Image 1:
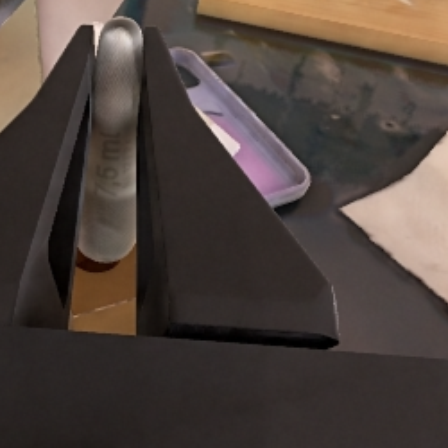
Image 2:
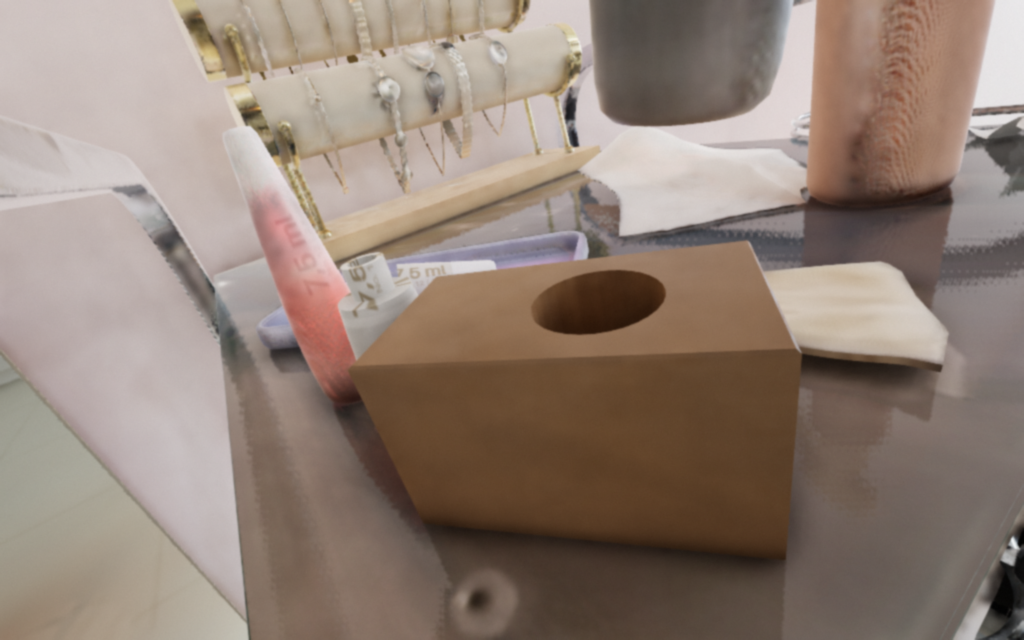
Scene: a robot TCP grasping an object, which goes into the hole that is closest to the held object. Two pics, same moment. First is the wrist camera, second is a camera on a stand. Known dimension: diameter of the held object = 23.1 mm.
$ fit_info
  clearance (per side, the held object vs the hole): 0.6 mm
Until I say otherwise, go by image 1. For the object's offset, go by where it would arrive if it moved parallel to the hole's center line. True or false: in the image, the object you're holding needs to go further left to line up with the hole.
True
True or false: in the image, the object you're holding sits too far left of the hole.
False
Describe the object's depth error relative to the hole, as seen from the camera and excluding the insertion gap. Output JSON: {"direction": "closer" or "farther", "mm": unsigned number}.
{"direction": "closer", "mm": 15.5}
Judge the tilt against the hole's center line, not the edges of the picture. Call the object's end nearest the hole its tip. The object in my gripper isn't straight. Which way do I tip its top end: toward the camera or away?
Away from the camera.
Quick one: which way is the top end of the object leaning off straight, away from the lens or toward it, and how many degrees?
Toward the lens, 7.4°
